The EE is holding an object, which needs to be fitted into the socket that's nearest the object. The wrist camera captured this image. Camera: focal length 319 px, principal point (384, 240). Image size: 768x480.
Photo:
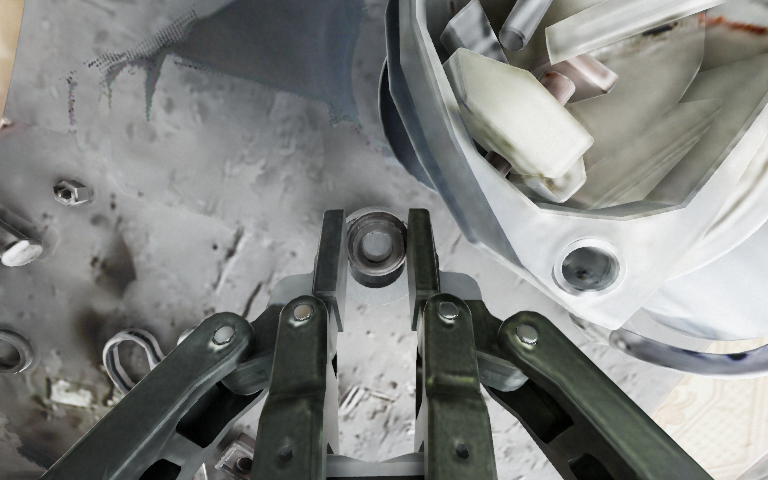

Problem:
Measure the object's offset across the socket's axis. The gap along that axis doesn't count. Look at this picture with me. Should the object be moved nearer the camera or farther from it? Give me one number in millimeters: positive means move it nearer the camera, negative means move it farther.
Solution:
-13 mm

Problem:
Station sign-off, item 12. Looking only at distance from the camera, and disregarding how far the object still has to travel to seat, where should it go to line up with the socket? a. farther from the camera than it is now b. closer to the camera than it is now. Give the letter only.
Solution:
a

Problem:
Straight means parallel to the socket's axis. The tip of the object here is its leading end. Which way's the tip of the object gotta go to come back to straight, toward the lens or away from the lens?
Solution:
Toward

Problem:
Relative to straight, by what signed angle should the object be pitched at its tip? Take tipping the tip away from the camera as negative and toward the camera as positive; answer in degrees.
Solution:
+5°
